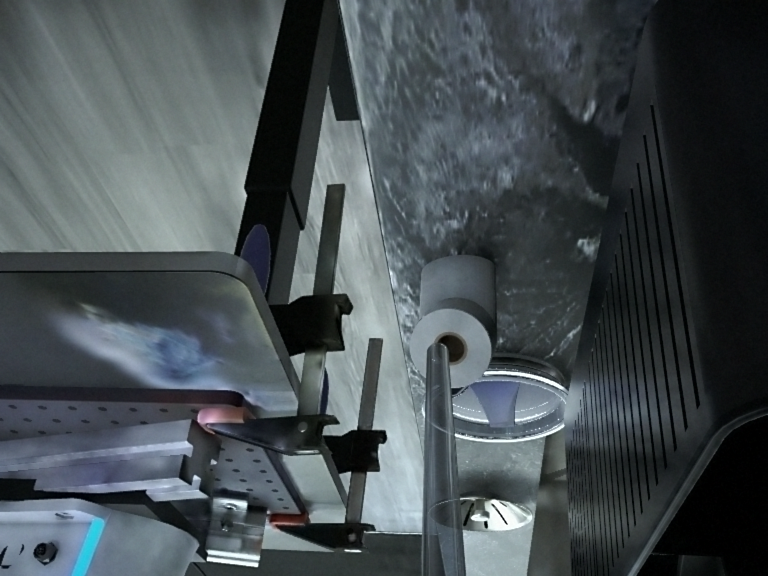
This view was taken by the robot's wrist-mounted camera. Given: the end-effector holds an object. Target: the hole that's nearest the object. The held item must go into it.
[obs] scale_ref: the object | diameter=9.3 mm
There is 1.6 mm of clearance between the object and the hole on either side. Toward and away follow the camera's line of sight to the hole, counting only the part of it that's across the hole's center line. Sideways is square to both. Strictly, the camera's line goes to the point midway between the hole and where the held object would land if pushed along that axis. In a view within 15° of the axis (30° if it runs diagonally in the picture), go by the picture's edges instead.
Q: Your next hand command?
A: Swing the object's tail end 8° to the left and 8° away from the viewer, pivoting on its leading end. Shift the object 4 mm to the right and 2 mm toward the viewer. Then guide it straight in.
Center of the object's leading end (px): [437, 353]
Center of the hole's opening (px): [450, 348]
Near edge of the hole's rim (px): [457, 337]
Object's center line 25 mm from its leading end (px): [438, 369]
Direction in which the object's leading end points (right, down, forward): [0.06, -0.18, 0.98]
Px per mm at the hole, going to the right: 2.3
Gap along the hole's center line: 7 mm
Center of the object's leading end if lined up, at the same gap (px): [447, 353]
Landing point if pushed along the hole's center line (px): [440, 348]
